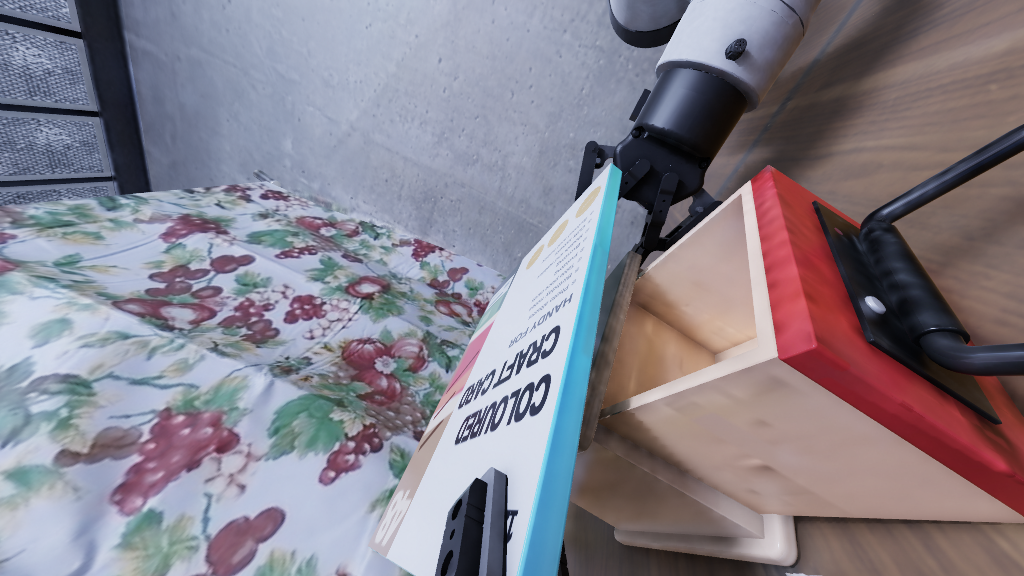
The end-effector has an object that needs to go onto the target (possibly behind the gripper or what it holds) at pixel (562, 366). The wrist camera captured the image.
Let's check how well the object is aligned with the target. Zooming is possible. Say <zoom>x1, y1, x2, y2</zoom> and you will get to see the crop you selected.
<zoom>170, 26, 720, 576</zoom>
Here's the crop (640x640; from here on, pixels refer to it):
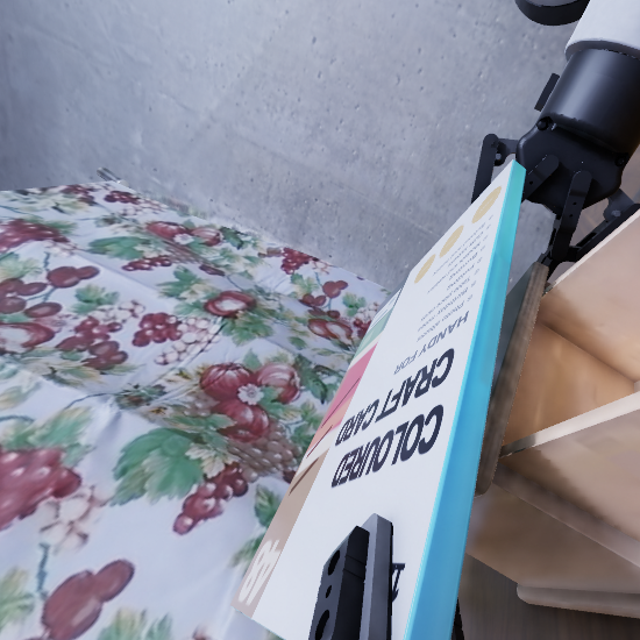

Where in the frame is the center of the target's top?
[456, 395]

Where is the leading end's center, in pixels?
[396, 376]

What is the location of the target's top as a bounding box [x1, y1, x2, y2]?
[385, 256, 536, 521]

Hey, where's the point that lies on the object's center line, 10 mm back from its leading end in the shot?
[384, 369]

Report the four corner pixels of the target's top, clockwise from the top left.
[536, 256], [466, 479], [385, 521], [453, 361]

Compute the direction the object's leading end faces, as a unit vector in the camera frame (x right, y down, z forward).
[0.82, 0.55, 0.18]

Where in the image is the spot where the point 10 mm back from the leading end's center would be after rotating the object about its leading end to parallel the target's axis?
[384, 369]

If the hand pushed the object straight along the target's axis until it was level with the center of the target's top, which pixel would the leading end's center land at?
[451, 407]

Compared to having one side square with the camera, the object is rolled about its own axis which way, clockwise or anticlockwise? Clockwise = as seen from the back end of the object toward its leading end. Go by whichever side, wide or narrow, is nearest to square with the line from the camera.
Anticlockwise

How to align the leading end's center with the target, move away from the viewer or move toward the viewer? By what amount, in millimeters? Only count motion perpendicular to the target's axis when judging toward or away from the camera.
Hard to tell from this view: somewhere between 9.0 mm toward and 10.0 mm away. A closer look or another angle would help.

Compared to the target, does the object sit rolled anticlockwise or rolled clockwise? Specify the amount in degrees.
5° anticlockwise

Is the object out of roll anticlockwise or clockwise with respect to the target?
Anticlockwise

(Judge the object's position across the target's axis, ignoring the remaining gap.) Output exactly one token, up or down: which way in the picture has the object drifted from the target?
down

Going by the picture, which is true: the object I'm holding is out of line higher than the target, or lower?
lower

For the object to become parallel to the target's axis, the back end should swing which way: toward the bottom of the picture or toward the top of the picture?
Down

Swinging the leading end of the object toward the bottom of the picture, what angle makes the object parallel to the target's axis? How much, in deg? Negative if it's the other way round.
-3

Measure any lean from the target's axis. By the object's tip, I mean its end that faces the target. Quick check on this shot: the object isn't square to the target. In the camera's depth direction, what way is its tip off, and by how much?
Away from the camera, 15°

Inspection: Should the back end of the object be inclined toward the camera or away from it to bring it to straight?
The back end should be inclined 15° away from the camera.
